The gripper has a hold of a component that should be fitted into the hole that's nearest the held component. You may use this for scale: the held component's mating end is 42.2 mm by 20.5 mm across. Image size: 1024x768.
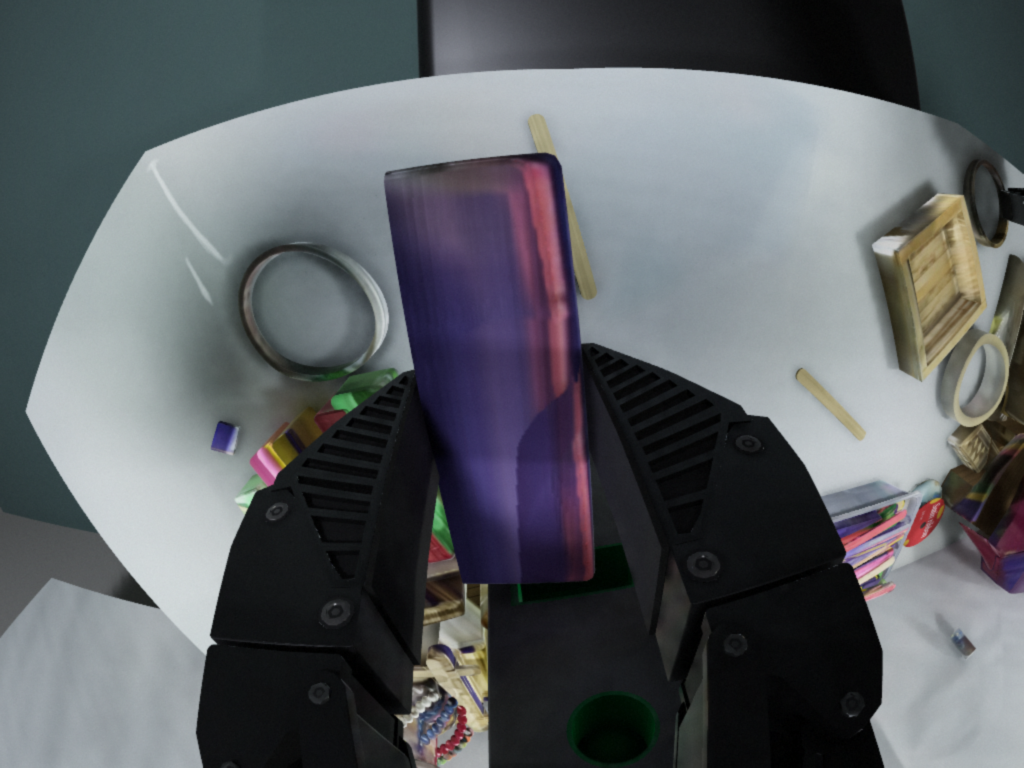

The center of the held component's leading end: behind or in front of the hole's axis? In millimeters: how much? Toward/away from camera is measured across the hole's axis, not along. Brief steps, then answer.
Leading end at (529, 564), hole at (578, 572)
Gap along the axis ≈ 9.0 mm
Pushed straight in, it lands at (532, 583)
Its miss has a component of 5.5 px toward the viewer
Scale that way ≈ 1.97 px/mm
Offset = 5.5 / 1.97 = 2.8 mm
=> in front, 2.8 mm
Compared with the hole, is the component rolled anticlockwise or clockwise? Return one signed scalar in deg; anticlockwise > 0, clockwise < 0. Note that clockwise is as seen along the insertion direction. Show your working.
Across its leading end, its midline runs from (467, 566) to (591, 560)
Matched to the hole, that would run from (467, 570) to (590, 556)
So it's rolled about 6° clockwise
=> -6
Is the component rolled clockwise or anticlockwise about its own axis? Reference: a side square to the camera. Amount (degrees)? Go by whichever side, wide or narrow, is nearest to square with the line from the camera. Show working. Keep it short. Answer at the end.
Across its leading end, its midline runs from (467, 566) to (591, 560)
Square to the camera, that would run from (467, 571) to (590, 555)
So it's rolled about 7° clockwise
=> clockwise, 7 deg
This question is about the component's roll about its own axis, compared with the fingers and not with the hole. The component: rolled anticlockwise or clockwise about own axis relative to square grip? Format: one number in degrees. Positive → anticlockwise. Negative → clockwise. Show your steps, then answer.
Across its leading end, its midline runs from (467, 566) to (591, 560)
Square in the fingers, that would run from (467, 570) to (590, 556)
So it's rolled about 6° clockwise
=> -6
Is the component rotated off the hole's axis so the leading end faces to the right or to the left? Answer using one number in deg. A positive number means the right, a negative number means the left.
-1
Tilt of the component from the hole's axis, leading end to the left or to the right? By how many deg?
left, 1 deg
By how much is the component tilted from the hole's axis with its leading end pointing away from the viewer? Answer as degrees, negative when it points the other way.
+6
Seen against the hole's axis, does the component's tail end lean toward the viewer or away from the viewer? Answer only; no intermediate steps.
toward
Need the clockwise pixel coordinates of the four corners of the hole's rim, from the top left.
(515, 560), (630, 542), (645, 581), (518, 602)
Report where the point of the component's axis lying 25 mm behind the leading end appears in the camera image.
(521, 510)
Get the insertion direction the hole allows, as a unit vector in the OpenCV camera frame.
[0.13, 0.93, 0.34]
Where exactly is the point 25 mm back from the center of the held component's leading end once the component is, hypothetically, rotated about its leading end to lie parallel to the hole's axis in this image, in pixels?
(520, 505)
